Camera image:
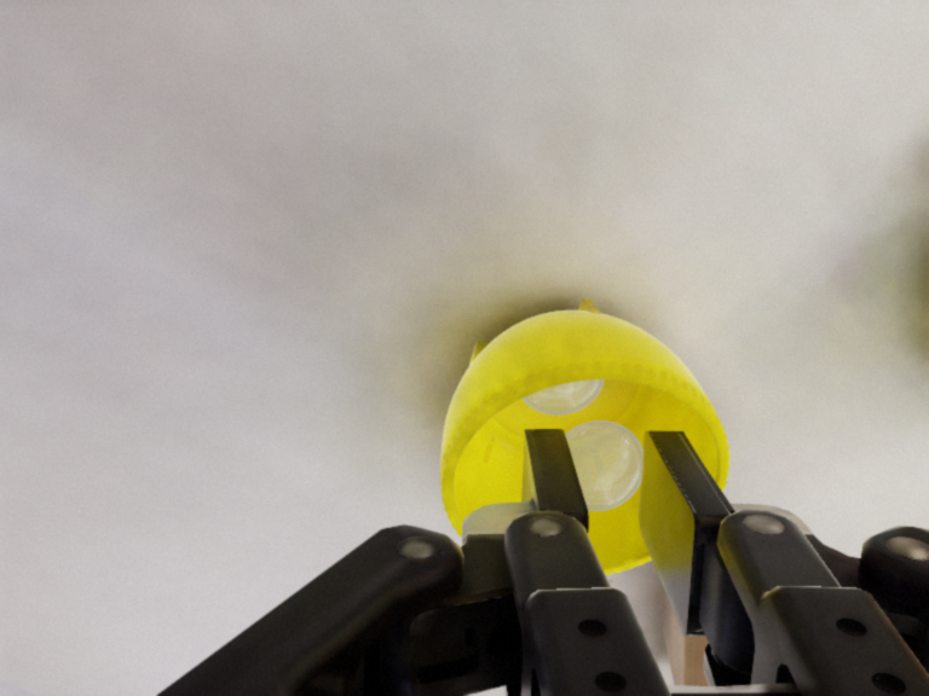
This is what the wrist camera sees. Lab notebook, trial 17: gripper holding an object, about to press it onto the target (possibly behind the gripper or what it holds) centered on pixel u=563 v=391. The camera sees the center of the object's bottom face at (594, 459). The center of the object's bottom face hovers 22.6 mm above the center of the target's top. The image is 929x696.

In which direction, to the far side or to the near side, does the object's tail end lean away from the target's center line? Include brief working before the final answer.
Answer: If it were straight, the object would be seen about 44° from end-on
It's seen about 35° from end-on
Its tail end leans 44 - 35 = 9° to the near side, so its leading end points to the far side
Answer: near side
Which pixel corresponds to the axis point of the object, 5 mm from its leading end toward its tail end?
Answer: (599, 473)
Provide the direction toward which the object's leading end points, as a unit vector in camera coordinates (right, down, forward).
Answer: [-0.02, -0.45, 0.89]
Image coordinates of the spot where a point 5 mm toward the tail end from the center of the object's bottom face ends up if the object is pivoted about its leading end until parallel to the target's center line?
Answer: (599, 476)
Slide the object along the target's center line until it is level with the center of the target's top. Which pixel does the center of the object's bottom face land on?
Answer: (576, 389)
